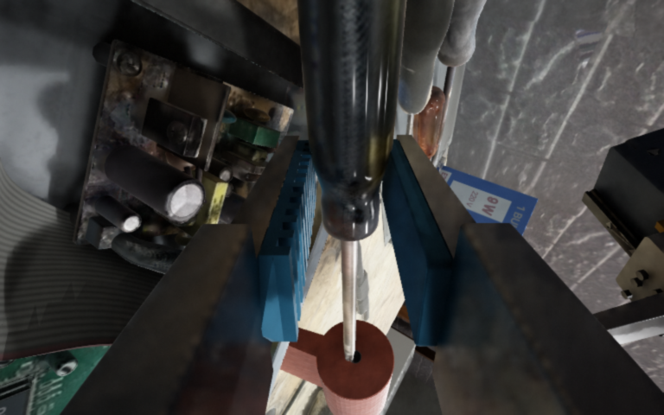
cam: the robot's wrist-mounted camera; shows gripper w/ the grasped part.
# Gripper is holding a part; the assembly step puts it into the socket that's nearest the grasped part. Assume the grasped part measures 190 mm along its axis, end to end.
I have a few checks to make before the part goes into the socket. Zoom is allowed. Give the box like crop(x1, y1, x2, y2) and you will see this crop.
crop(290, 310, 390, 410)
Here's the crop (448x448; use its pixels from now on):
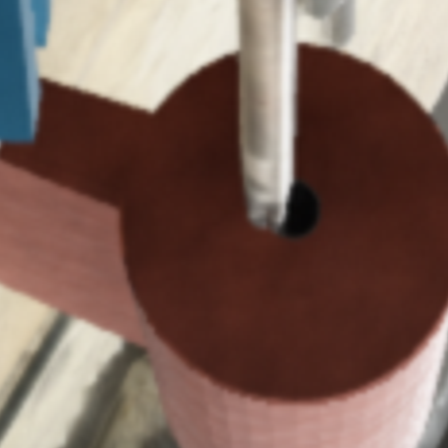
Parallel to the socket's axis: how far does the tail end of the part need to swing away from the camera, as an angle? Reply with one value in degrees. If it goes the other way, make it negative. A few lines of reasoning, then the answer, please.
Leading end at (267, 223)
30 mm back along its center line: (268, 97)
If it were straight, that would be at (262, 114)
The difference has a component of 16.6 px away from the camera
At about 10.46 px/mm, that's 16.6 / 10.46 = 1.6 mm
Its tail end leans asin(1.6 / 30) = 3° that way, so its leading end points towards the camera
Answer: -3
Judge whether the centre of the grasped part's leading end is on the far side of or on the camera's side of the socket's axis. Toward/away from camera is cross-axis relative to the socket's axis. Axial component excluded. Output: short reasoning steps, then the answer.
Leading end at (267, 223), socket at (291, 208)
Gap along the axis ≈ 10.1 mm
Pushed straight in, it lands at (269, 253)
Its miss has a component of 44.5 px towards the camera
Scale that way ≈ 9.12 px/mm
Offset = 44.5 / 9.12 = 4.9 mm
Answer: Camera's side
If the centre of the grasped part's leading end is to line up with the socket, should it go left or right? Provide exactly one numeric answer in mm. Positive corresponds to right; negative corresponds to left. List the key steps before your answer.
Leading end at (267, 223), socket at (291, 208)
Gap along the axis ≈ 10.1 mm
Pushed straight in, it lands at (269, 253)
Its miss has a component of 23.9 px left
Scale that way ≈ 8.69 px/mm
Offset = 23.9 / 8.69 = 2.8 mm
Answer: 2.8
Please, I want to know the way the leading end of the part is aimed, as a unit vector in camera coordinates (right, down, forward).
[0.03, 0.71, 0.71]
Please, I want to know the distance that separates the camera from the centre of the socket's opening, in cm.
19.6 cm
